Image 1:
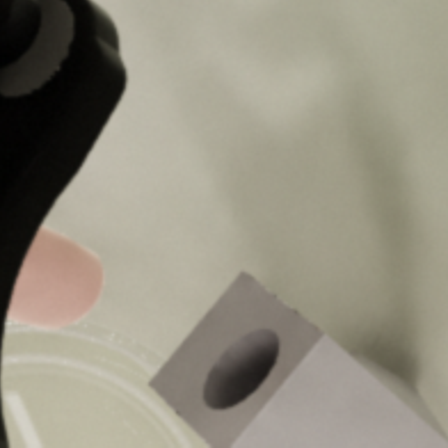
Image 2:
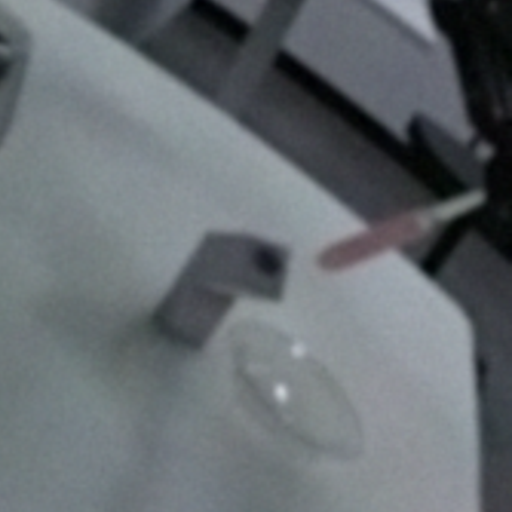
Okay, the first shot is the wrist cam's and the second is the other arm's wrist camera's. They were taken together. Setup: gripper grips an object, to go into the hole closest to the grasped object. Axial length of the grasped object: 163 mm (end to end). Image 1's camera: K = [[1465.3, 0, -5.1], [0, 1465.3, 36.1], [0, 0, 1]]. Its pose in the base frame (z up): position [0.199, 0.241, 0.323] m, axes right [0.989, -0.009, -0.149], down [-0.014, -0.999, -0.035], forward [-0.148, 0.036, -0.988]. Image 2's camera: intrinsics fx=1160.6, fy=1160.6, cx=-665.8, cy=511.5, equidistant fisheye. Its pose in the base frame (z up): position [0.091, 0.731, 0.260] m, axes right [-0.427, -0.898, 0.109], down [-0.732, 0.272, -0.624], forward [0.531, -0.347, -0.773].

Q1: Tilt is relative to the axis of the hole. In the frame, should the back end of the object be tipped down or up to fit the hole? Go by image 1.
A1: up
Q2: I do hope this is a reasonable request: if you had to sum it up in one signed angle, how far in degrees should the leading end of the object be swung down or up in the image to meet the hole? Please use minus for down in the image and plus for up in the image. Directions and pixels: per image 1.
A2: -8°
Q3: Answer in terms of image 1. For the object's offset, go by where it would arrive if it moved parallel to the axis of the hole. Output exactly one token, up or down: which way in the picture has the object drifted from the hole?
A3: down
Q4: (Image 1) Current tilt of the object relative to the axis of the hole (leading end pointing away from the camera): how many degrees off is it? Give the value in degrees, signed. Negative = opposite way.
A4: 20
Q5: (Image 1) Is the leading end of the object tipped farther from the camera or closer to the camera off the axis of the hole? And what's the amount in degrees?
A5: 20° farther
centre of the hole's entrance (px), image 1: (241, 369)
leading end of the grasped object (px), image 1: (85, 297)
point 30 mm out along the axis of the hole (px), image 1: (129, 276)
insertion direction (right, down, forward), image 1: [0.67, 0.59, 0.45]
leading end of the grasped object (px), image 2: (321, 264)
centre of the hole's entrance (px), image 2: (267, 261)
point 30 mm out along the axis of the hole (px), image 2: (302, 264)
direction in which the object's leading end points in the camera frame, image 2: [0.02, 0.09, 1.00]
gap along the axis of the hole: 35 mm
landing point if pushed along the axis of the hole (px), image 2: (279, 261)
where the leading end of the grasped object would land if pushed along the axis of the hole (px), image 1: (221, 406)
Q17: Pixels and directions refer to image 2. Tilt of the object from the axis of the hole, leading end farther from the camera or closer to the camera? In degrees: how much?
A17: 12° closer
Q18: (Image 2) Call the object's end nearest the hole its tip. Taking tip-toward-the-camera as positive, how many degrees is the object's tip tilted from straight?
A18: 12 degrees
